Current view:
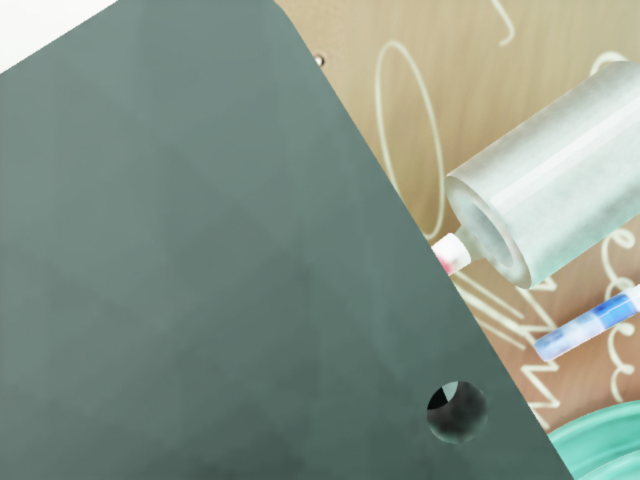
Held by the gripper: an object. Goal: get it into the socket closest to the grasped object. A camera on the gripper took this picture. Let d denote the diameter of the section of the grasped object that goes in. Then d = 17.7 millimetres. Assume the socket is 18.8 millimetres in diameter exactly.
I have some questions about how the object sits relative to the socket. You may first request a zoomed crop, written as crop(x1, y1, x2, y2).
crop(420, 140, 560, 280)
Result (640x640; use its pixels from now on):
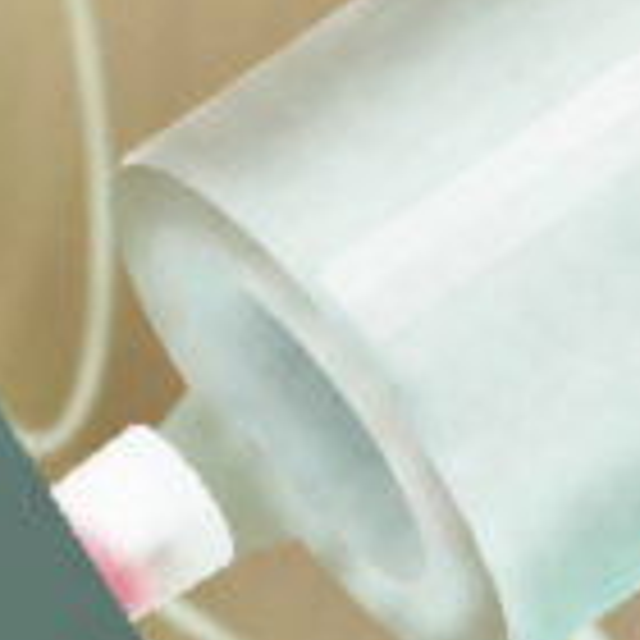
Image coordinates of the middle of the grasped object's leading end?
(180, 494)
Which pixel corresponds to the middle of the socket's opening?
(299, 424)
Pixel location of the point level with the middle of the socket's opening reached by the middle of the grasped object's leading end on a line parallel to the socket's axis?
(276, 428)
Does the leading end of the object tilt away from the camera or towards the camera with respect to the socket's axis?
away
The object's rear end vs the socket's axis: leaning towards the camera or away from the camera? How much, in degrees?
towards, 4°
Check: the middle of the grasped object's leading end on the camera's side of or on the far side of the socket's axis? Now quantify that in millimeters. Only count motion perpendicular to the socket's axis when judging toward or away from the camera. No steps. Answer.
far side, 4.3 mm
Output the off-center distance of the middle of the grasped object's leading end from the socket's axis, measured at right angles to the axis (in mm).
4.3 mm
